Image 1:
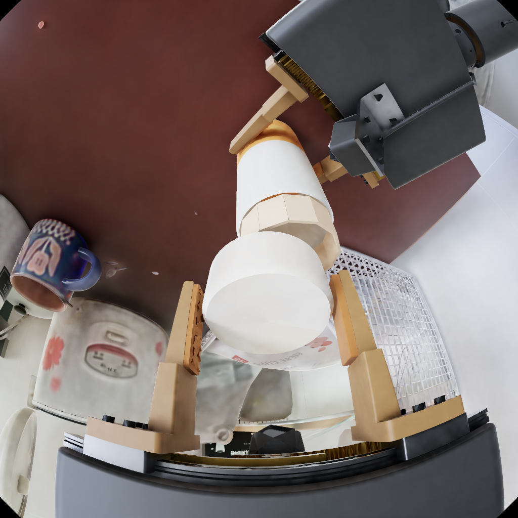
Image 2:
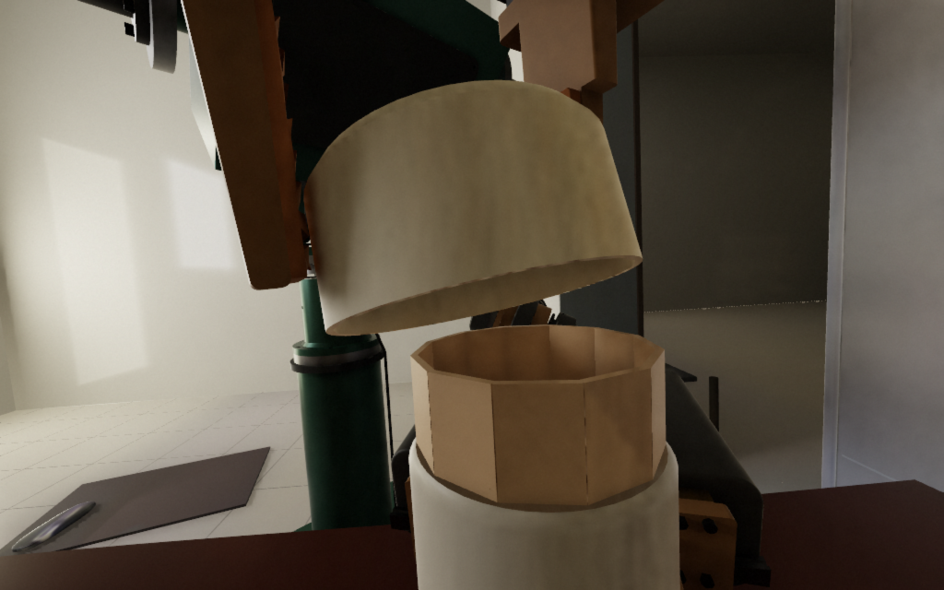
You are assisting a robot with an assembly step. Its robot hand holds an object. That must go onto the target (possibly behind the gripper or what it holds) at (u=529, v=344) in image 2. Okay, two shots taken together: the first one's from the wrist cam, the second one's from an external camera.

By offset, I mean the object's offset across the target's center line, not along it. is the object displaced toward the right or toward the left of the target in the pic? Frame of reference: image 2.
toward the left

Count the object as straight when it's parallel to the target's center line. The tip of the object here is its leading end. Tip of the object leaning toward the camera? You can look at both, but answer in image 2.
Yes

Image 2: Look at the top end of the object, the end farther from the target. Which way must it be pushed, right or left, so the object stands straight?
Right

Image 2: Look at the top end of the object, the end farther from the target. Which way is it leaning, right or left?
Left

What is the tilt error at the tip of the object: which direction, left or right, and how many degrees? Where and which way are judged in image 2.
Right, 10°

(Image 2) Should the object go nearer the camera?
No
